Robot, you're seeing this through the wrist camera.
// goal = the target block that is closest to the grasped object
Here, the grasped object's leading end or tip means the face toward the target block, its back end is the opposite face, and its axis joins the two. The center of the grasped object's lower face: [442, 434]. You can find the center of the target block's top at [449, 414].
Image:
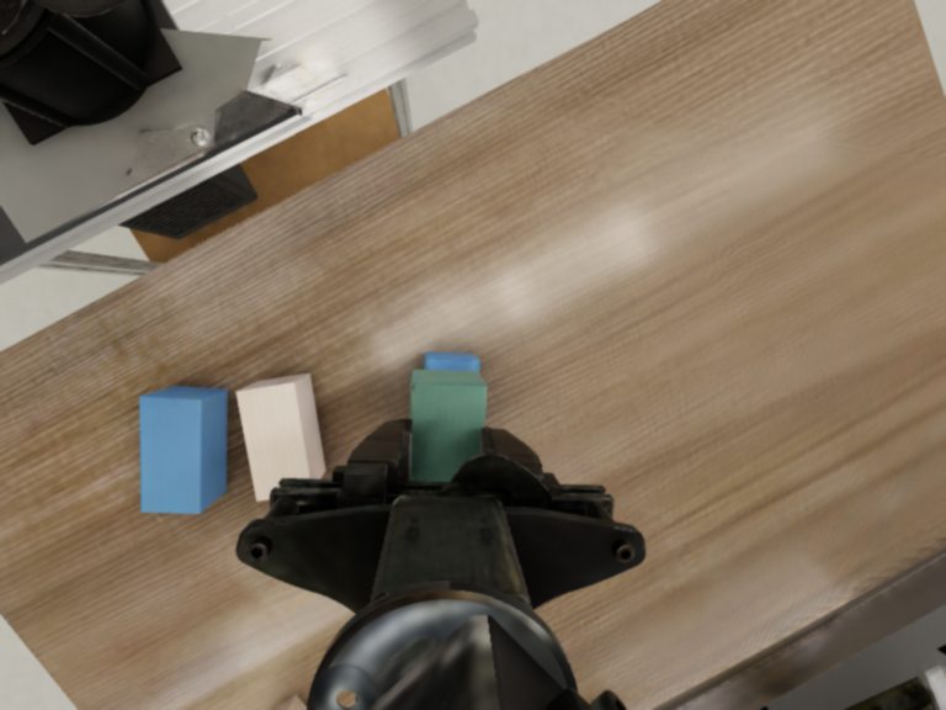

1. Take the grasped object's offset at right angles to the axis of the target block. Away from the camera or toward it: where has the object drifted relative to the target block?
Away from it
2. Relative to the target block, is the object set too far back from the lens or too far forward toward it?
Too far back from the lens, 1.5 mm.
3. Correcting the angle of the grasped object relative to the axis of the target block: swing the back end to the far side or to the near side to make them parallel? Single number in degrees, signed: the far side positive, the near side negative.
-2
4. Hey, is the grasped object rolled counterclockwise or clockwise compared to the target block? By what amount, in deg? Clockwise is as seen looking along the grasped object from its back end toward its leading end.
0°
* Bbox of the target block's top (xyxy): [419, 356, 480, 470]
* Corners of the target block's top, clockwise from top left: [425, 356], [480, 359], [473, 470], [419, 468]
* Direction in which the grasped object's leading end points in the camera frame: [-0.09, -0.16, 0.98]
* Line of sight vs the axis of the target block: 15°
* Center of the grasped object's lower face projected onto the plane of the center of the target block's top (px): [442, 418]
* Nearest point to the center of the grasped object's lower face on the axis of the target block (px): [451, 430]
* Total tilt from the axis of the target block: 2°
